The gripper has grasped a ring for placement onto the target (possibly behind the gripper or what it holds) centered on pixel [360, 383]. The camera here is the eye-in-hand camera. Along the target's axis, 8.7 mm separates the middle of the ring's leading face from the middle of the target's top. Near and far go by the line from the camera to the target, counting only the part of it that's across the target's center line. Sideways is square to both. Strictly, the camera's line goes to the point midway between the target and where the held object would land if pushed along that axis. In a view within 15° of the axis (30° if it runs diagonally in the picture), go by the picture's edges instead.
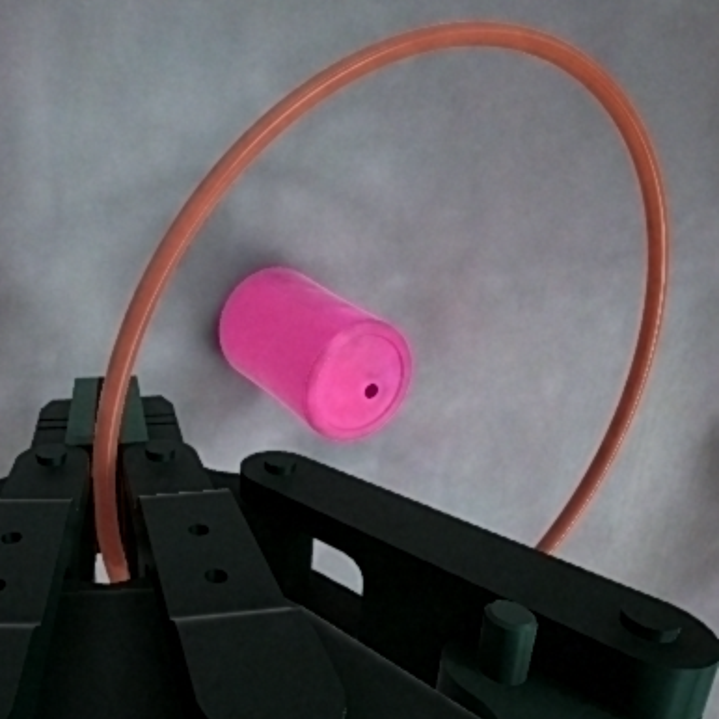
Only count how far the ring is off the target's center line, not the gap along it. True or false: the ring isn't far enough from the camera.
False

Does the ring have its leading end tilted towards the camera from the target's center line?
Yes

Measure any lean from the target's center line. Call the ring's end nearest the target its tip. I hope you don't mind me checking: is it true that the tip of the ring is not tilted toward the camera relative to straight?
No

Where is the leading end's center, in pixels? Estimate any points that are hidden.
(414, 409)

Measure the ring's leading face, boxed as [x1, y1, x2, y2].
[91, 23, 654, 696]

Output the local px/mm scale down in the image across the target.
4.7

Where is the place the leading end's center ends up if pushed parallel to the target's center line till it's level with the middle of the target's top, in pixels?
(387, 394)
